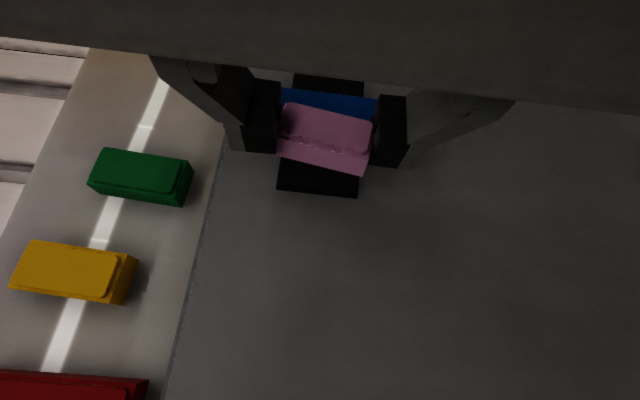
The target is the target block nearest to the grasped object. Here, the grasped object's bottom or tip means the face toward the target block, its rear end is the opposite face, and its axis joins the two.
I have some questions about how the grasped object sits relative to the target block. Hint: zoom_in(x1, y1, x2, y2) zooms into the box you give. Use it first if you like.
zoom_in(190, 0, 430, 240)
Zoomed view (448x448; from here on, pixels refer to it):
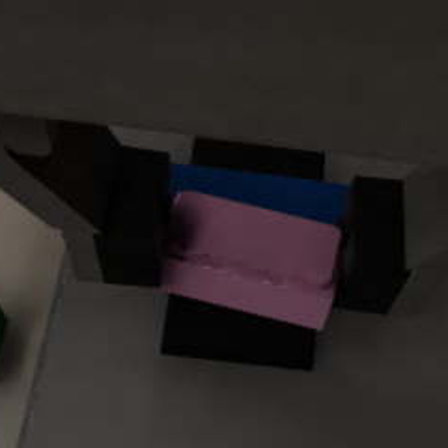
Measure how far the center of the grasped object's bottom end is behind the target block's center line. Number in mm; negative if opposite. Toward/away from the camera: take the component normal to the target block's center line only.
-21.4
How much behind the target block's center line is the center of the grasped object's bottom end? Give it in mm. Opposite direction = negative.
-21.4
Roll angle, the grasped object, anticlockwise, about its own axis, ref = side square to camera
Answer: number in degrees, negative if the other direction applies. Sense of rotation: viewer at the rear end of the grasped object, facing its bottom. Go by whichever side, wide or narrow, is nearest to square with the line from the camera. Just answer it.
-7
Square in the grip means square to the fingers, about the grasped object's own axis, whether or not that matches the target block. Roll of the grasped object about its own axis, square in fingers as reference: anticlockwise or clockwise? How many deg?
Clockwise, 10°
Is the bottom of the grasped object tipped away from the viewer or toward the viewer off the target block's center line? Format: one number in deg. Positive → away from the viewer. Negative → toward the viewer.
-7
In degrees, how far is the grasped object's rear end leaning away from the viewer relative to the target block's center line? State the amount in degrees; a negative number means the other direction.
7
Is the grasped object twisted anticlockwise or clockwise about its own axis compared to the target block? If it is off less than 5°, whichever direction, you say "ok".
Clockwise
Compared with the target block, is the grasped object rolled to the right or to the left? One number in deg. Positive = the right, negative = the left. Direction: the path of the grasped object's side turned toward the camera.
-9
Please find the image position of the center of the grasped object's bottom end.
(247, 276)
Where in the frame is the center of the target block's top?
(255, 198)
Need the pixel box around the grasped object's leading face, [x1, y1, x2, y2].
[153, 226, 336, 330]
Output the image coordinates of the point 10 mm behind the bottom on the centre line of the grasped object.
(253, 240)
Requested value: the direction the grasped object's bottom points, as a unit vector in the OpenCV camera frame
[-0.09, 0.49, 0.87]
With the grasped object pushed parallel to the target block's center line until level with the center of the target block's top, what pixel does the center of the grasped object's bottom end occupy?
(246, 287)
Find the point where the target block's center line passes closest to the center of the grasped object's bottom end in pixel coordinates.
(257, 186)
